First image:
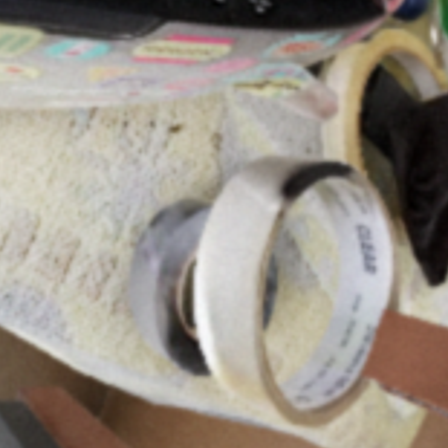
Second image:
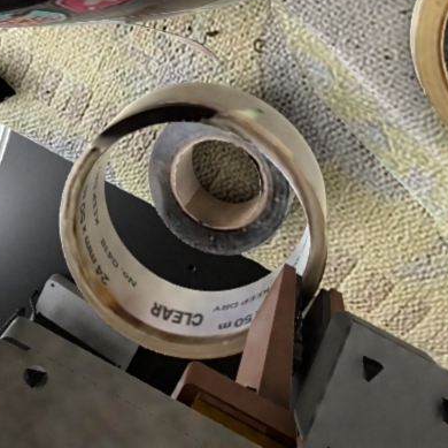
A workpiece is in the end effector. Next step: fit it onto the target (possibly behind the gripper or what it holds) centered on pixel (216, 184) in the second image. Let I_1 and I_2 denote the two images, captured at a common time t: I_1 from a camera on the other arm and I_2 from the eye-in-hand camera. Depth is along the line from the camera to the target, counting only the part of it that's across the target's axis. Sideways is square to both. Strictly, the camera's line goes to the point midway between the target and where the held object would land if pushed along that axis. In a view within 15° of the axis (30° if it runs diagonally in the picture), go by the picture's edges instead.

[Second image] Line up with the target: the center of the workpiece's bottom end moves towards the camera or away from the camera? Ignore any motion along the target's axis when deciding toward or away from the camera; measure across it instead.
Away

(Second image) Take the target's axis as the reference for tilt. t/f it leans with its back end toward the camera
true

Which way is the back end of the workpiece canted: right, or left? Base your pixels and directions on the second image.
It's canted right.

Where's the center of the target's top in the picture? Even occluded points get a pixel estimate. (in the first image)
(220, 292)

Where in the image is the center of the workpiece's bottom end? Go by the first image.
(279, 280)

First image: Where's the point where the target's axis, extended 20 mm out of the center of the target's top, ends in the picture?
(250, 305)

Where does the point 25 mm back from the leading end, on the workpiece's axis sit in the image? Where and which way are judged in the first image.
(330, 293)

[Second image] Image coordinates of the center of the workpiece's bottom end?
(205, 195)

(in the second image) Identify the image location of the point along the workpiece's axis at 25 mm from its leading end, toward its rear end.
(192, 229)

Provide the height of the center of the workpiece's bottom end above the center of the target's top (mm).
30.9 mm

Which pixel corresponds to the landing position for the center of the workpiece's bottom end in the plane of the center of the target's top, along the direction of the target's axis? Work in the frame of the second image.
(225, 160)

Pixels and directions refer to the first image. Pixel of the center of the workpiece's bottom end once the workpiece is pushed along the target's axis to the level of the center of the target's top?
(229, 263)
